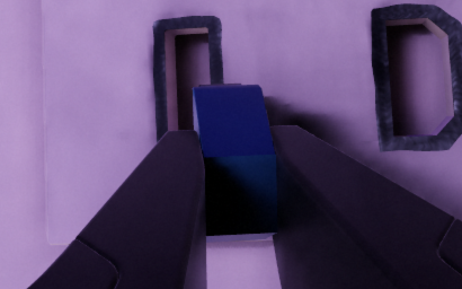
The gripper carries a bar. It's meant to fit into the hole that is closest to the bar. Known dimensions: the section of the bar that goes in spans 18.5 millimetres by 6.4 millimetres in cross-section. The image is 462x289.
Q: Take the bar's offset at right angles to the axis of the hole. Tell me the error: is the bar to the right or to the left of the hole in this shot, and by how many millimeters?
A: To the right, 6.6 millimeters
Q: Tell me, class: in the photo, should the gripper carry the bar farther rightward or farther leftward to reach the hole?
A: It should carry it farther leftward.
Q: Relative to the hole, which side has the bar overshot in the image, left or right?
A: Right
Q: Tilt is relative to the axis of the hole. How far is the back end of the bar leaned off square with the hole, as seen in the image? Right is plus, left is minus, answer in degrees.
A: 13°
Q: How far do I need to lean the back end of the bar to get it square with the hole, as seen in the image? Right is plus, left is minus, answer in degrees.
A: -13°
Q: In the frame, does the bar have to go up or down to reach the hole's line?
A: It has to go up in the frame.
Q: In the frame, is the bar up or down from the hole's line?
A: It's down from the line in the frame.
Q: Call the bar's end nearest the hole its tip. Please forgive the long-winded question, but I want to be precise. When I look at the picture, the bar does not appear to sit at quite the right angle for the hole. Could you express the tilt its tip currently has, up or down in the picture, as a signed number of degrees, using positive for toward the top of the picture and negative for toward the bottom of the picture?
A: +12°
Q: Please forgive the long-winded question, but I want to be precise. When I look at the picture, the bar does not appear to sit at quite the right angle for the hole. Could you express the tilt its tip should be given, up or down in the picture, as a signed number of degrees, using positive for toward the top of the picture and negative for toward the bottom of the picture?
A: -12°
